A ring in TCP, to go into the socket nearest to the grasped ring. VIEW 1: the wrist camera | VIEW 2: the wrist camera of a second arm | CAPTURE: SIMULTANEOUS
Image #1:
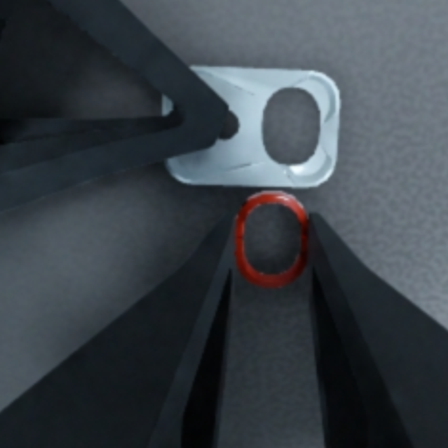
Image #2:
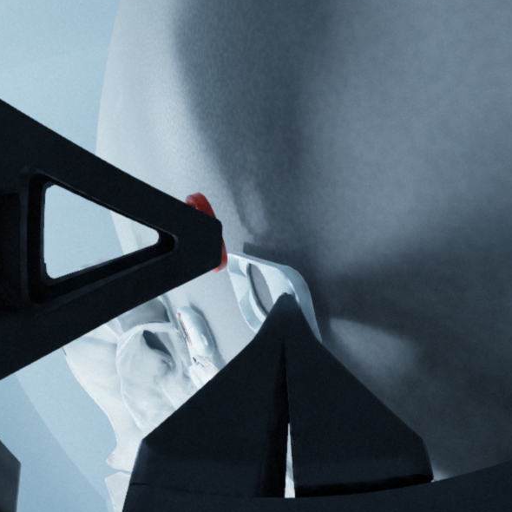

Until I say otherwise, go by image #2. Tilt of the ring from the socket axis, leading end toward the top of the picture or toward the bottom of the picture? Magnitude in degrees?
up, 1 degree
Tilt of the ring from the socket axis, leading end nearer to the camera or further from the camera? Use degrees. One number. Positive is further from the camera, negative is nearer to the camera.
0
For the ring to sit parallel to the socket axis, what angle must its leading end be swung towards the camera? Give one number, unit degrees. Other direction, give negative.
0
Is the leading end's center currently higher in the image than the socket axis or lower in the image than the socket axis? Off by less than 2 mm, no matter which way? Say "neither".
higher
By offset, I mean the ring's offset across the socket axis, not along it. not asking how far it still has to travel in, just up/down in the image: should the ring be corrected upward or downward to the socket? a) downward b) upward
a
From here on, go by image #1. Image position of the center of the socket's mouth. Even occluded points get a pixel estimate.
(251, 128)
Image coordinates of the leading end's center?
(271, 236)
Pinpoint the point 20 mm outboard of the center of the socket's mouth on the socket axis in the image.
(248, 140)
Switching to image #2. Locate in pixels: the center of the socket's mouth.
(264, 305)
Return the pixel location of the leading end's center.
(210, 230)
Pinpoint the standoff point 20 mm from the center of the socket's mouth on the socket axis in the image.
(215, 328)
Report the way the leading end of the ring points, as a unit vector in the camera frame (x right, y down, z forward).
[0.80, -0.31, 0.51]
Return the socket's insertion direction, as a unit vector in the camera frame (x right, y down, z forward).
[0.81, -0.29, 0.51]
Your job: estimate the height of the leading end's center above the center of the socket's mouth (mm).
8.9 mm
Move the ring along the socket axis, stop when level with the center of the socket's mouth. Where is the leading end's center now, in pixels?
(232, 223)
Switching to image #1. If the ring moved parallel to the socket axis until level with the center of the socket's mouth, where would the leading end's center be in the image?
(271, 225)
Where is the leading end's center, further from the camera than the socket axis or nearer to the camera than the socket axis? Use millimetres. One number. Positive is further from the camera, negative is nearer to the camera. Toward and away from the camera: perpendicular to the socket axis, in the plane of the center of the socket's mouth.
30.8
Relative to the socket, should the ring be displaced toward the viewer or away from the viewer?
Toward the viewer
